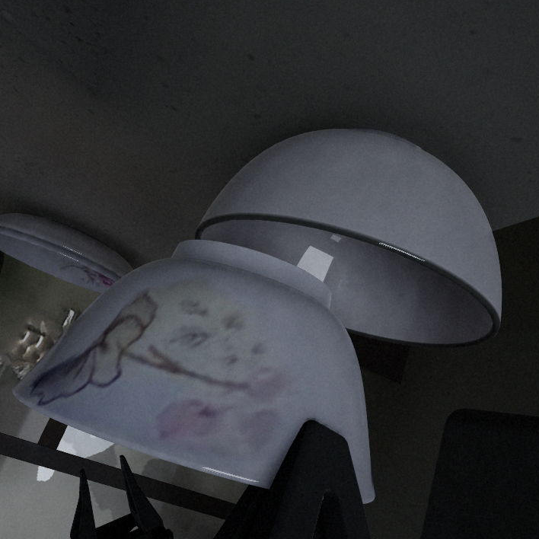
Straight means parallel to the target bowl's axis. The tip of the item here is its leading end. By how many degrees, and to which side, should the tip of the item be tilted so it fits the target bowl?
2° to the right
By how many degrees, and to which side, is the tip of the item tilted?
2° to the left
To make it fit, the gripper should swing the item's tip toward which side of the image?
Right
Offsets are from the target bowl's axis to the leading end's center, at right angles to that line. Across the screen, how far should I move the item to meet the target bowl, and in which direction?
30.7 mm to the right
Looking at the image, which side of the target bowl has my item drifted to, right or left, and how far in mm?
Left, 30.7 mm
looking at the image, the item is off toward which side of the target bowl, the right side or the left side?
the left side
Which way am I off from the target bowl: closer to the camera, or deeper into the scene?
Closer to the camera.
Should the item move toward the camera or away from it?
away
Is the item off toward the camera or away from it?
toward
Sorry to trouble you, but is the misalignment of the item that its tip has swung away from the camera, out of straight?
No
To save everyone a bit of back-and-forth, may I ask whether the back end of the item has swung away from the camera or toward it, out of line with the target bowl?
Away
